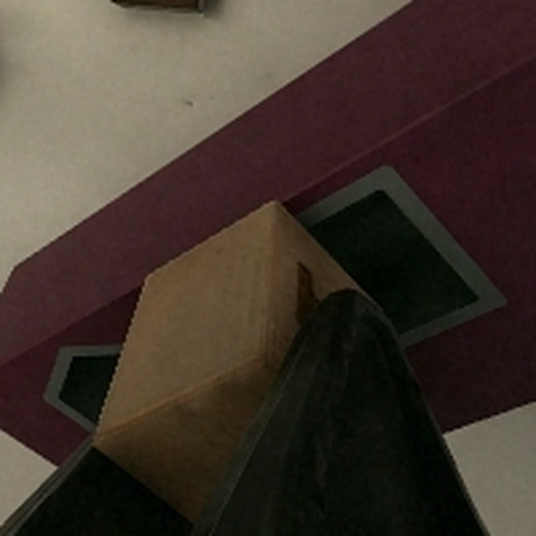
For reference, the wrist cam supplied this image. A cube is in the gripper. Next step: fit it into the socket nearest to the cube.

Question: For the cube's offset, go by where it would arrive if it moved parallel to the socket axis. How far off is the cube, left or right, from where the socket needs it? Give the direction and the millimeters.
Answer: 16.5 mm left
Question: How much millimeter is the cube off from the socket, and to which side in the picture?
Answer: 16.5 mm to the left
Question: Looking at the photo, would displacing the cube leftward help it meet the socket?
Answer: No
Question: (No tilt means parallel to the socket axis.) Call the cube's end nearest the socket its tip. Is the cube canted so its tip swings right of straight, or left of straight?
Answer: Right
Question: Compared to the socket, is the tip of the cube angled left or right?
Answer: Right.
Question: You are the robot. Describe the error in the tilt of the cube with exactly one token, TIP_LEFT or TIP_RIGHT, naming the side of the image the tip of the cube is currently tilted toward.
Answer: TIP_RIGHT
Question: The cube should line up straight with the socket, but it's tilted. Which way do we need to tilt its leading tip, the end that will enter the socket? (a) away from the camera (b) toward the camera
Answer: b
